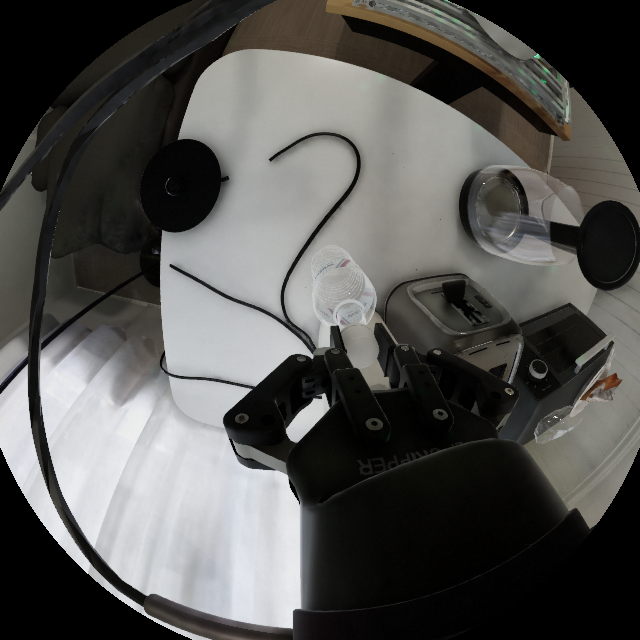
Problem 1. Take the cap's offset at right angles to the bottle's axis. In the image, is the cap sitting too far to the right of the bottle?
No

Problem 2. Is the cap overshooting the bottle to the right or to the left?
left

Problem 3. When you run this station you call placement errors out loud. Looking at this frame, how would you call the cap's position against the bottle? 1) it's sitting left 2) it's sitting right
1

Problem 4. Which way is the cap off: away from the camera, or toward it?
away

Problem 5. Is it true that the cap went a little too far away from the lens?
Yes

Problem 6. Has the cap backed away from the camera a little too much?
Yes
